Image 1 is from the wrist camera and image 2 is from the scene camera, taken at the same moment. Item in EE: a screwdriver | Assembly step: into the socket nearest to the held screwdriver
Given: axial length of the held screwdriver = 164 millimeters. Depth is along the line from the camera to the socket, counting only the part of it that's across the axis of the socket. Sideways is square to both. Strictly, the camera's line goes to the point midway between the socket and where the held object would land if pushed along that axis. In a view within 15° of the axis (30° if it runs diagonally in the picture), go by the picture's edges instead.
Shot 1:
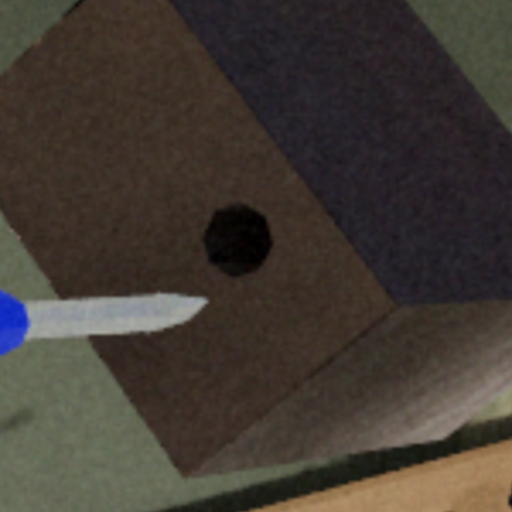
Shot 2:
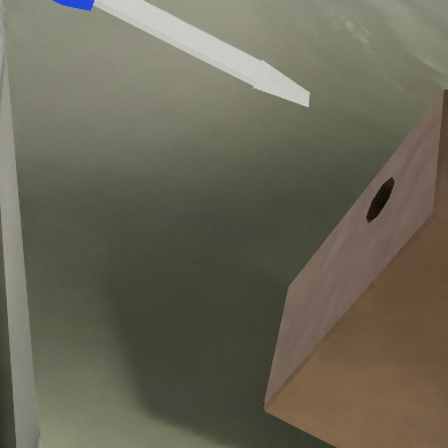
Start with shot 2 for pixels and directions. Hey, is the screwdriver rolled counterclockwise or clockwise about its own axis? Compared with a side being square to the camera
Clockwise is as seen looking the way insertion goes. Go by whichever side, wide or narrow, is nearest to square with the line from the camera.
clockwise
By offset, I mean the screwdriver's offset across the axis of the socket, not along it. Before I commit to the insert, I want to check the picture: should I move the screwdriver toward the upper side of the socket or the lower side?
Move it toward the lower side in the picture.
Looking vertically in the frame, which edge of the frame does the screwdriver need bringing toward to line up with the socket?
The bottom edge
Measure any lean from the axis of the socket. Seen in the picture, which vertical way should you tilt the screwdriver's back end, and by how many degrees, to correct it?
Up, 5.9°
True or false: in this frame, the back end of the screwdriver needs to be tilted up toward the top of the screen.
True
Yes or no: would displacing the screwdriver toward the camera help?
No
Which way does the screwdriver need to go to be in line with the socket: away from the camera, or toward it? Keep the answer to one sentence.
It needs to go away from the camera.
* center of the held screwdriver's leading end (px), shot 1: [198, 310]
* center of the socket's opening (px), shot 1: [237, 240]
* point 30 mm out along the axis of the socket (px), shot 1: [74, 242]
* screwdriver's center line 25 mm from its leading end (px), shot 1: [22, 321]
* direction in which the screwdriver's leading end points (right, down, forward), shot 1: [0.71, -0.01, 0.70]
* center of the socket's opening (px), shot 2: [380, 200]
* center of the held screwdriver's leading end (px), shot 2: [309, 99]
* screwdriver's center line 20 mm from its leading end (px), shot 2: [155, 21]
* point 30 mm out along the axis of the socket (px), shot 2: [179, 73]
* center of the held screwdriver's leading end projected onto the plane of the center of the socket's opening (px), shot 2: [409, 165]
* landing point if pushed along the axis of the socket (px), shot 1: [276, 305]
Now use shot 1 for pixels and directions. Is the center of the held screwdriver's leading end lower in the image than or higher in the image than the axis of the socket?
lower
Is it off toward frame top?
No
